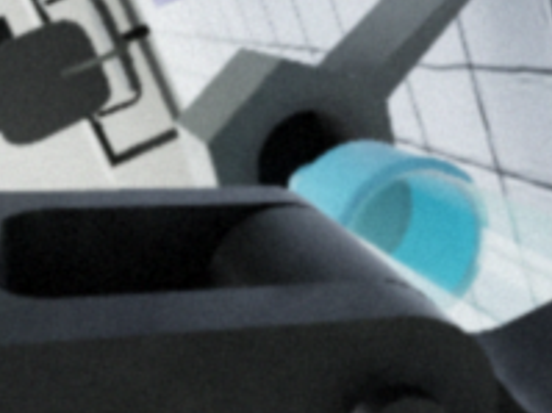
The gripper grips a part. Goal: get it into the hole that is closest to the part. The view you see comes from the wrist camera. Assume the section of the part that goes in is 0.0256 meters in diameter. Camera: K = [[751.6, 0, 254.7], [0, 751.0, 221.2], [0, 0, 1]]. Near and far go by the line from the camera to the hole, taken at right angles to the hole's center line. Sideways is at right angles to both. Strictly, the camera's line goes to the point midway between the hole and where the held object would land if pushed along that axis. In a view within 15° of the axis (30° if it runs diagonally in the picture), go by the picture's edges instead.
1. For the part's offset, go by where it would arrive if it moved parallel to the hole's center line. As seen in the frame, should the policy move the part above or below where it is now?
Above
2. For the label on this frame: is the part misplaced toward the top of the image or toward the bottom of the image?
Bottom
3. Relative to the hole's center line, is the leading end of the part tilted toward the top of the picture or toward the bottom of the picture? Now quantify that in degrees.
1.1° down
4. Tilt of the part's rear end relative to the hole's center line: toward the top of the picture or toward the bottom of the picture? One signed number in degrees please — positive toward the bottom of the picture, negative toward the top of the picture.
-1.1
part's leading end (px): (309, 186)
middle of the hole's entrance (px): (310, 165)
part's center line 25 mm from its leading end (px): (356, 214)
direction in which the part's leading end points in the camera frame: [-0.33, -0.27, 0.90]
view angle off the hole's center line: 25.7°
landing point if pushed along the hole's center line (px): (303, 182)
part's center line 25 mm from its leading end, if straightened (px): (354, 215)
